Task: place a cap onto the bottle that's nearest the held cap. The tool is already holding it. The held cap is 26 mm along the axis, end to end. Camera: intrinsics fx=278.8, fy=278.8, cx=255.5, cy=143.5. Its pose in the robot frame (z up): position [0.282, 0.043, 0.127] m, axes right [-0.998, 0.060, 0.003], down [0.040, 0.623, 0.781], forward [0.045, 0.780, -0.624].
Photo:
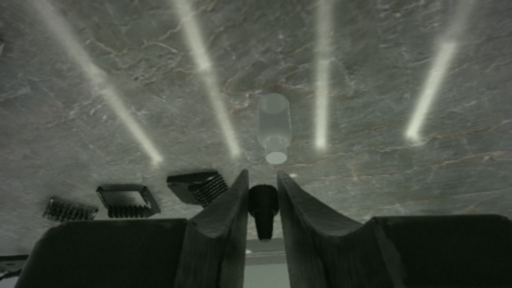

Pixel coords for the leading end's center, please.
[262, 191]

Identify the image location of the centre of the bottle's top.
[276, 158]

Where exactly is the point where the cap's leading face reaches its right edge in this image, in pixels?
[277, 190]

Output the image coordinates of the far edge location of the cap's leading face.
[263, 198]

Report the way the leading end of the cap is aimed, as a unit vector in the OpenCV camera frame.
[-0.03, -0.77, 0.64]

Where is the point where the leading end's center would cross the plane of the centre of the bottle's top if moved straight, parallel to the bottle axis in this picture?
[262, 161]

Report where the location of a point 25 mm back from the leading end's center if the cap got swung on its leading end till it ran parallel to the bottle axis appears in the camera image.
[263, 240]

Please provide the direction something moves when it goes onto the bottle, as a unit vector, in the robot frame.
[0.00, 0.00, -1.00]

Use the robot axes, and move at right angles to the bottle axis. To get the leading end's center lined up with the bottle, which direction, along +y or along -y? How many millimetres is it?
-y, 3.0 mm

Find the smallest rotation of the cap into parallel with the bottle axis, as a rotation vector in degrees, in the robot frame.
[-1, 2, 0]

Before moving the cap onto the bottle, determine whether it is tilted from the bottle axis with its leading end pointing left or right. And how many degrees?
left, 2 degrees

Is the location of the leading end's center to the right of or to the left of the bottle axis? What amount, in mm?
left, 8.0 mm

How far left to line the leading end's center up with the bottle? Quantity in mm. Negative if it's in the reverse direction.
-8.0

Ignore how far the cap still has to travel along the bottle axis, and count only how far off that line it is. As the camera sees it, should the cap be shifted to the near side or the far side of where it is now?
the near side

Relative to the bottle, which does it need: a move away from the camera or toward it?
toward

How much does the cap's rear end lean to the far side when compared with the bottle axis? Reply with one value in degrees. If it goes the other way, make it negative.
-1

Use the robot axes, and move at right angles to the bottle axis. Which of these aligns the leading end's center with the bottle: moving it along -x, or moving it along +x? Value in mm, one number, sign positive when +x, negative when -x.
-8.0

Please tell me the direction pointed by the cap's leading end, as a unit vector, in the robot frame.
[0.03, 0.01, -1.00]
